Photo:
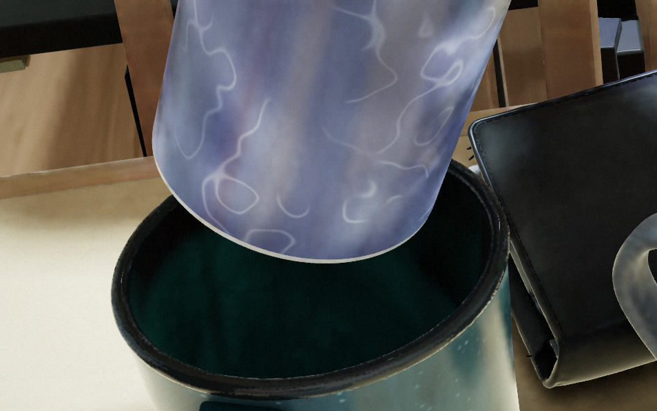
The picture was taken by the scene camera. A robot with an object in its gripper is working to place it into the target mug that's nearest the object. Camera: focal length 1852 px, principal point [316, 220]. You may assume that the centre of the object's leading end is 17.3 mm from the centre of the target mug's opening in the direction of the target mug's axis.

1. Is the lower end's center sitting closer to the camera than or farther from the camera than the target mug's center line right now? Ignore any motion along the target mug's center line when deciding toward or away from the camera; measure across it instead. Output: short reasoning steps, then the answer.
Lower end at [295, 160], target mug at [306, 252]
Gap along the axis ≈ 17.3 mm
Pushed straight in, it lands at [307, 213]
Its miss has a component of 37.3 px farther from the camera
Scale that way ≈ 2.29 px/mm
Offset = 37.3 / 2.29 = 16.3 mm
=> Farther
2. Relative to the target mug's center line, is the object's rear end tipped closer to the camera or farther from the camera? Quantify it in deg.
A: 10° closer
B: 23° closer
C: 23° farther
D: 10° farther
A
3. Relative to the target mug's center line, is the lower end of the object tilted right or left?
Left
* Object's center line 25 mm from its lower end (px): [315, 87]
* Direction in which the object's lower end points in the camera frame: [-0.21, 0.71, 0.67]
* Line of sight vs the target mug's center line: 53°
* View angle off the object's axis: 50°
